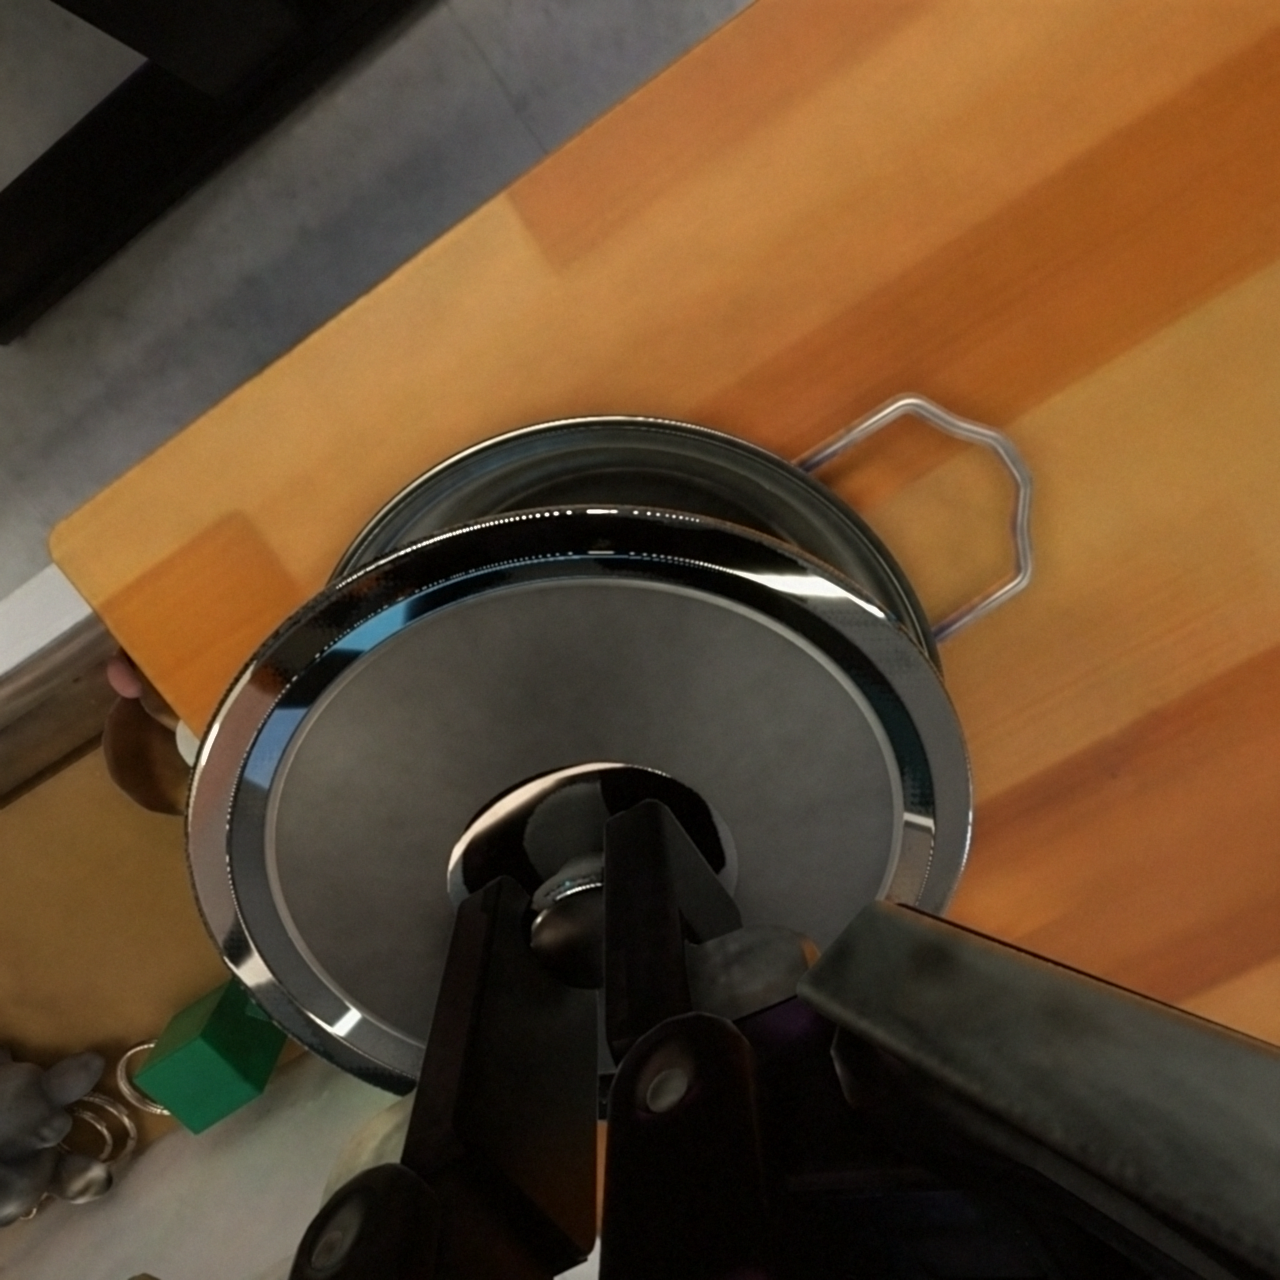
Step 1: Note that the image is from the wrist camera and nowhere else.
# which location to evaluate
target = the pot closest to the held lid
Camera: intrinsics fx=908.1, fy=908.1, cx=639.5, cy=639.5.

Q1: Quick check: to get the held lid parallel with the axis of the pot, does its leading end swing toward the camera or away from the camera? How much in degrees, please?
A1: away, 11 deg

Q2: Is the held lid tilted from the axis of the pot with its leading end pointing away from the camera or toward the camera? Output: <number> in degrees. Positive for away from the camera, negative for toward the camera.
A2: -11

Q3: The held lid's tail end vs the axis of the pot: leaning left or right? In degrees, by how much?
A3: right, 10 deg

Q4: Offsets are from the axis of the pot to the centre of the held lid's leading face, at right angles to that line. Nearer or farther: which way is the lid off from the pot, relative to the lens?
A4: Farther

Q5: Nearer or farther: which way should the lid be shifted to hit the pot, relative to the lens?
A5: Nearer

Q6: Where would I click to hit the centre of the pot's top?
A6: (616, 750)

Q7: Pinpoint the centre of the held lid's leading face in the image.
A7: (594, 860)

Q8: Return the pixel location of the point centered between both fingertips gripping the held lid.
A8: (595, 893)

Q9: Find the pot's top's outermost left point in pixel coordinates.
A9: (292, 691)

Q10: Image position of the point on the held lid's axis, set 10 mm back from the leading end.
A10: (597, 916)

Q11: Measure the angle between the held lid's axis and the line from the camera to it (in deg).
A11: 42 deg

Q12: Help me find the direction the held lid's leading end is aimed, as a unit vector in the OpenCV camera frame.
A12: [-0.09, -0.47, 0.88]

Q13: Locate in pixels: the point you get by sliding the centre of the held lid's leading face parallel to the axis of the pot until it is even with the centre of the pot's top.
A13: (608, 784)
